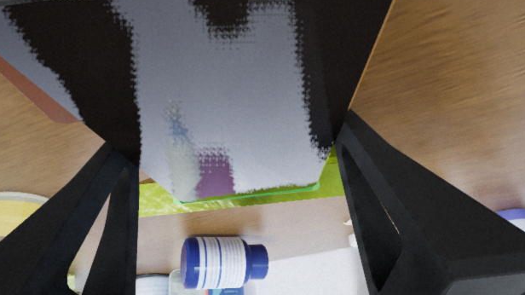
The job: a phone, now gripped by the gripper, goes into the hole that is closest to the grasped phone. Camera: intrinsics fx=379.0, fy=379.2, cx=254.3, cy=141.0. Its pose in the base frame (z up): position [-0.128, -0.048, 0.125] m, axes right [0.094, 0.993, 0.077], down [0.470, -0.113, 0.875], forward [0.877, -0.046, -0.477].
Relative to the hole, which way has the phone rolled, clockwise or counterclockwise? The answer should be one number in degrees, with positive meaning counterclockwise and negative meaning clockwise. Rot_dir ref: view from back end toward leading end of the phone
1
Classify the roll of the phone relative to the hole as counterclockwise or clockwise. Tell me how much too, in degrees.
1° counterclockwise
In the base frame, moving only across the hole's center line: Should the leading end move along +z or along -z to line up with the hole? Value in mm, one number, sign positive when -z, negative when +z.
-0.7
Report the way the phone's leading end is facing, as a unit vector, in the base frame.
[0.99, -0.03, -0.14]
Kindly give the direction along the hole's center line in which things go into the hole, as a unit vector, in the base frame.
[0.87, 0.00, -0.49]
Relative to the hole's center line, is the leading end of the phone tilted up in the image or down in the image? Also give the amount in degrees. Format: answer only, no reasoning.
21° down
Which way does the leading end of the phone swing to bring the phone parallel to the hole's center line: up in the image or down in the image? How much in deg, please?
21° up
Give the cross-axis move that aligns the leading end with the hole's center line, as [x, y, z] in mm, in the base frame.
[0.4, -2.0, 0.7]
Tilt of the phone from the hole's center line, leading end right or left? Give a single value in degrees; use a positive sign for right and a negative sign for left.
1
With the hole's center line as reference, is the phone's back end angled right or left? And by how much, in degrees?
1° left
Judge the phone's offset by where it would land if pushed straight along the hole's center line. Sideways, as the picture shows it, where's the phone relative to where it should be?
Too far right
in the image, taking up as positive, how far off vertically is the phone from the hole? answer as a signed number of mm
+1.0 mm
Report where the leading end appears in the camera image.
(248, 188)
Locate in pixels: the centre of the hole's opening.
(245, 188)
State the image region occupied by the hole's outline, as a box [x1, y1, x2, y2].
[178, 174, 312, 202]
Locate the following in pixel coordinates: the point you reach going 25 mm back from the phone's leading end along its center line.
(244, 176)
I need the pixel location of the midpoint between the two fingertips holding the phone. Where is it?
(232, 125)
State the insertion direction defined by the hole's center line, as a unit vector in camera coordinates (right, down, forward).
[0.04, -0.02, 1.00]
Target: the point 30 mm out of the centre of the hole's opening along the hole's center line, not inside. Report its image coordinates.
(240, 198)
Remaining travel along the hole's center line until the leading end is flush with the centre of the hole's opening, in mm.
Hard to tell from nearly end-on: roughly 0 to 10 mm. A side view would help.
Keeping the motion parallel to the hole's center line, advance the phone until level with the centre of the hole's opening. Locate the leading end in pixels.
(248, 186)
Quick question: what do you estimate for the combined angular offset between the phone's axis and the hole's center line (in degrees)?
21
